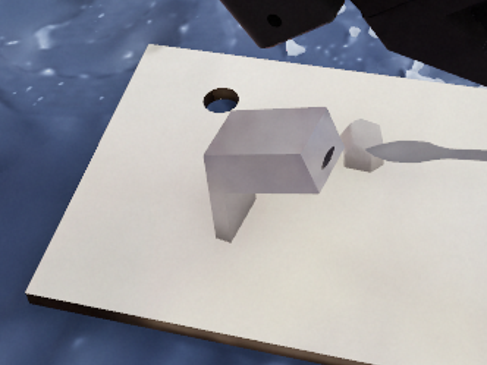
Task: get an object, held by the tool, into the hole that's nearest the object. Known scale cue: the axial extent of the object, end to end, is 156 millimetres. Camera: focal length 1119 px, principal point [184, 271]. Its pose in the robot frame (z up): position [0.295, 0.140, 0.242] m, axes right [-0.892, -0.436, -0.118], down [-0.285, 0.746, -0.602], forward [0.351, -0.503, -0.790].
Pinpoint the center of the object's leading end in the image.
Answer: [365, 149]
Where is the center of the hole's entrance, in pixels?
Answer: [327, 157]
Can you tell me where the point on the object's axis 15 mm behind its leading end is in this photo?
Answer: [425, 152]
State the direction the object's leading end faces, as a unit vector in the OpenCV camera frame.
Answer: [-0.82, -0.12, 0.57]
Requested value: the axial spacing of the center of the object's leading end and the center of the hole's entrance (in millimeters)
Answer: 10
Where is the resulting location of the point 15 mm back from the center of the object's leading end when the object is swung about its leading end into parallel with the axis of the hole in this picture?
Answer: [424, 148]
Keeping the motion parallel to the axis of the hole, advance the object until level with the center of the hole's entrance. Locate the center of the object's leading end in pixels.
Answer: [330, 149]
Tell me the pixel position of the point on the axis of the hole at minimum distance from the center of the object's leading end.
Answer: [363, 157]
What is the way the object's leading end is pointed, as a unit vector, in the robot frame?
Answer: [0.96, -0.02, -0.28]
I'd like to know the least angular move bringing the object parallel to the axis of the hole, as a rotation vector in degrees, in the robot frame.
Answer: [0, 4, 1]
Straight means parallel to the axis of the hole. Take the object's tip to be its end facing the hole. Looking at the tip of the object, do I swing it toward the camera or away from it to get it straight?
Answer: Away
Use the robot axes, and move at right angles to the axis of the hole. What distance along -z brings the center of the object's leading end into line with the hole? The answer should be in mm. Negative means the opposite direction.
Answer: 1
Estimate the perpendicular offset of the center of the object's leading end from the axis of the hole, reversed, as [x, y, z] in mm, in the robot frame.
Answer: [-0.2, 2.0, -0.6]
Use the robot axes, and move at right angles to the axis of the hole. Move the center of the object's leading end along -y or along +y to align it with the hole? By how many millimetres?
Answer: 2 mm +y
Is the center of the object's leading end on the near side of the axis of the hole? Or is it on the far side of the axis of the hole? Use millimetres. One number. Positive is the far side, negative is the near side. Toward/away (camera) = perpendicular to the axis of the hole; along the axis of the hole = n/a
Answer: 1
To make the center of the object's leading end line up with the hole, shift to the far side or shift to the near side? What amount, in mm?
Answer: 1 mm to the near side
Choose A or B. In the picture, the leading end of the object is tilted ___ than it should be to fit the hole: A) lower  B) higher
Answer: B
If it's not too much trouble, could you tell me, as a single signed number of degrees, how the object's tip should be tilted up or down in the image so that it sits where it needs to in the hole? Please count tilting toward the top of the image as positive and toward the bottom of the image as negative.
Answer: -4°
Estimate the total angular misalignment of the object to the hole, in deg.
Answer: 4
